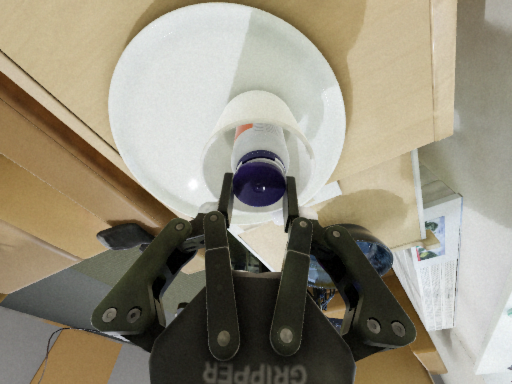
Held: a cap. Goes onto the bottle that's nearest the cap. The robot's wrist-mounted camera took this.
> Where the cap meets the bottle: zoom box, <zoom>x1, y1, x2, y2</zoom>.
<zoom>220, 120, 330, 230</zoom>
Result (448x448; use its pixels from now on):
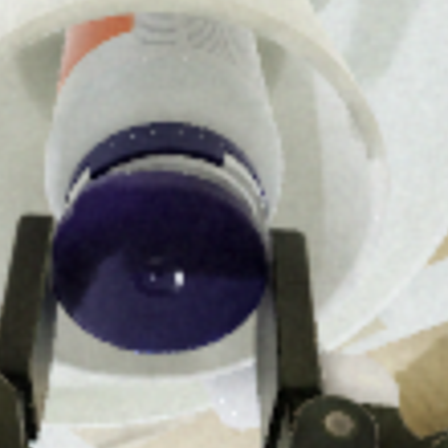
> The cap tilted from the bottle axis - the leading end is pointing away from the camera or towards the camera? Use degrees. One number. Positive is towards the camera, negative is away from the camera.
-1
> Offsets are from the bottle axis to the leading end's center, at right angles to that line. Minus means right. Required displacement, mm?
-1.7 mm
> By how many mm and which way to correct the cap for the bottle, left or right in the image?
1.7 mm right
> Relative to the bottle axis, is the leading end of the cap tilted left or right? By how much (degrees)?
right, 2°
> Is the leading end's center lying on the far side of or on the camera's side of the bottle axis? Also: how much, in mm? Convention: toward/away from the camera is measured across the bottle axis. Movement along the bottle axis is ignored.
camera's side, 1.9 mm
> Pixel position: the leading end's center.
x=156, y=259
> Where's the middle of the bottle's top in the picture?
x=165, y=243
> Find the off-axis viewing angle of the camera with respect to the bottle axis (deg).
38°
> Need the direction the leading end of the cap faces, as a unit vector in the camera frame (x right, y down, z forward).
[0.03, -0.65, 0.76]
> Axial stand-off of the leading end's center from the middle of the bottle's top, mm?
7.0 mm
